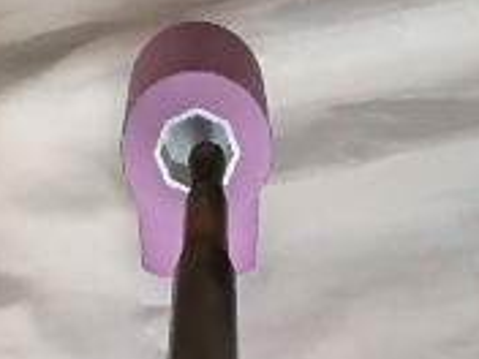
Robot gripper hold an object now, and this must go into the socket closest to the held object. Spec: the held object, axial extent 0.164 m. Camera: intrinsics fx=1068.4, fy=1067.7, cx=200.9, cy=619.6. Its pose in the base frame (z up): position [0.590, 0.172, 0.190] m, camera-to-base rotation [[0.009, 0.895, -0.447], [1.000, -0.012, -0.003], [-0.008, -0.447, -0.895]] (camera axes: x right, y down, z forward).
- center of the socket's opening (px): (196, 153)
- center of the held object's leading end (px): (206, 158)
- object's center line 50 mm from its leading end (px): (204, 280)
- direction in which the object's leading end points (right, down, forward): [0.01, -0.67, 0.74]
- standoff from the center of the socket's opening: 3 mm
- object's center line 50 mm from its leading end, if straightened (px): (210, 287)
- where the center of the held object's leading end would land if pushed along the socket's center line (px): (206, 153)
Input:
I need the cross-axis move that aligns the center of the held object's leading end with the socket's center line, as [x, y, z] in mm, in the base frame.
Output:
[0.0, -1.8, 0.0]
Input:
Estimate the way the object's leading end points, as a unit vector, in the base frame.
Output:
[-0.93, 0.02, -0.37]
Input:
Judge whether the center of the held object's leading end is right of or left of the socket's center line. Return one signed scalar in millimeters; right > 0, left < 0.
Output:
2
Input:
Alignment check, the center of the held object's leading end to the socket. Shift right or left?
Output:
left
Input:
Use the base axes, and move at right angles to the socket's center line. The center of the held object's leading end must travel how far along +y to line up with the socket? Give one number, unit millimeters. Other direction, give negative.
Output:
-2
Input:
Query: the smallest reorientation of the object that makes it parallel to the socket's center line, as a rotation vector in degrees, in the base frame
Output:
[0, 1, 1]
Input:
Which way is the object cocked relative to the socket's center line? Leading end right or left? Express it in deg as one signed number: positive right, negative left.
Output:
1
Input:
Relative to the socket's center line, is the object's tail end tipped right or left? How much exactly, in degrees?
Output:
left, 1°
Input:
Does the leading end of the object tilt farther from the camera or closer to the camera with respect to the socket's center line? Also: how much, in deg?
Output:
farther, 1°
